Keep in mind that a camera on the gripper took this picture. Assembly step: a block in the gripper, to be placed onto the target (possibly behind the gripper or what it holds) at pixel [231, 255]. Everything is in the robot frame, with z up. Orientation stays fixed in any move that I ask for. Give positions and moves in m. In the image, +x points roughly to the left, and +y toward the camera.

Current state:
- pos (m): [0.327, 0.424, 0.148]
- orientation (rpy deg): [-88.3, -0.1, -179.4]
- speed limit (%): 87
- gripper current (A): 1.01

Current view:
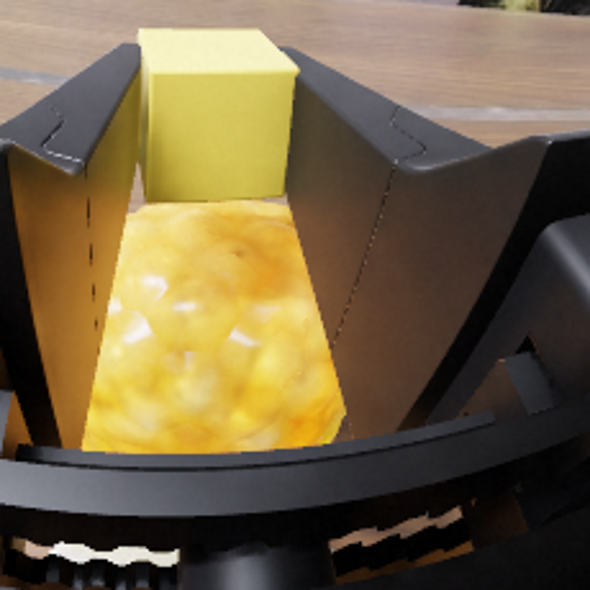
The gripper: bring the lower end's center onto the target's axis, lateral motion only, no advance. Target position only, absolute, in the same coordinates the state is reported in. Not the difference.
[0.319, 0.421, 0.148]
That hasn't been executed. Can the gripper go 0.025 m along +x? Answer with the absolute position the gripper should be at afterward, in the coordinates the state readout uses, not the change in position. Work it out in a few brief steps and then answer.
Now at [0.327, 0.424, 0.148]
Move by [0.025, 0.000, 0.000]
x: 0.327 + 0.025 = 0.352
y: 0.424 + 0.000 = 0.424
z: 0.148 + 0.000 = 0.148
So: [0.352, 0.424, 0.148]
